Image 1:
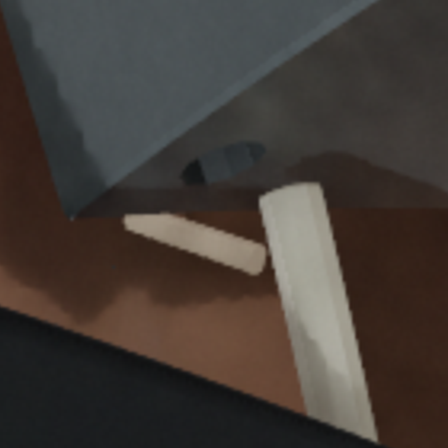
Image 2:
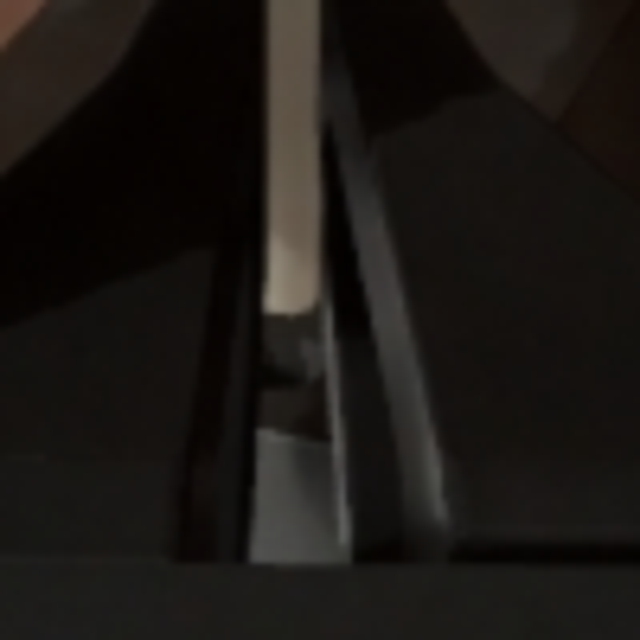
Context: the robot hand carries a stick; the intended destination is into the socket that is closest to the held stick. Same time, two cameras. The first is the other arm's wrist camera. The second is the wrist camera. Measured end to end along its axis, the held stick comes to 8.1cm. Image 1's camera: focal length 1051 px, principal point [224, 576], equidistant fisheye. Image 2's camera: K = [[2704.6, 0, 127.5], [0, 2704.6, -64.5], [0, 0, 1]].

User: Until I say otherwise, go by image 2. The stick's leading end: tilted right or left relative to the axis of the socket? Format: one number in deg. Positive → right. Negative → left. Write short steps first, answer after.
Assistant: Leading end at [284, 298]
20 mm back along its center line: [287, 67]
If it were straight, that would be at [246, 62]
The difference has a component of 39.4 px right
At about 14.87 px/mm, that's 39.4 / 14.87 = 2.6 mm
Its rear end leans asin(2.6 / 20) = 7° that way, so its leading end points left
Answer: -7

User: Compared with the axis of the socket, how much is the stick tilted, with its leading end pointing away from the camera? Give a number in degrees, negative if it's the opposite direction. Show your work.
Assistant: If it were straight, the stick would be seen about 53° from end-on
It's seen about 50° from end-on
Its rear end leans 53 - 50 = 3° toward the camera, so its leading end points away from the camera
Answer: 3

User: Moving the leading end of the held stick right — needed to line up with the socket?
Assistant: No

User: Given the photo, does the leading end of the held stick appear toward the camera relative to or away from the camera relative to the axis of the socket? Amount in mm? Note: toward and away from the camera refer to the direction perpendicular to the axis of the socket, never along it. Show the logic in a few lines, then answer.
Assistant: Image 2: leading end at [284, 298], socket at [281, 363]
Image 1: leading end at [289, 190], socket at [222, 163]
Let g be the gap along the axis, d the offset away from image 2's camera, and s the offset to the right in image 2
s ≈ 0.9 mm
In image 2 it looks 4.5 mm out along the axis: 0.79 g + 0.62 d = 4.5
In image 1 it looks 3.6 mm across the axis (right is positive): 0.96 d - 0.29 s = 3.6
Solving: g = 2.5 mm, d = 4.0 mm
Answer: Away, 4.0 mm
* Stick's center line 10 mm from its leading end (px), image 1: [322, 337]
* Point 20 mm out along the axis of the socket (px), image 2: [243, 127]
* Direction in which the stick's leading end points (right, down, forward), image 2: [0.02, 0.85, 0.53]
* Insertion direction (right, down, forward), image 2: [0.16, 0.86, 0.48]
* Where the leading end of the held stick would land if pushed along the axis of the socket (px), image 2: [289, 326]
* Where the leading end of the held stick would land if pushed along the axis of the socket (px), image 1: [277, 156]

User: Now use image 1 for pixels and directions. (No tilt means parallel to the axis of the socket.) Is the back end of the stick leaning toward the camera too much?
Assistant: No

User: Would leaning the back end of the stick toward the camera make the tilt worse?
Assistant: No
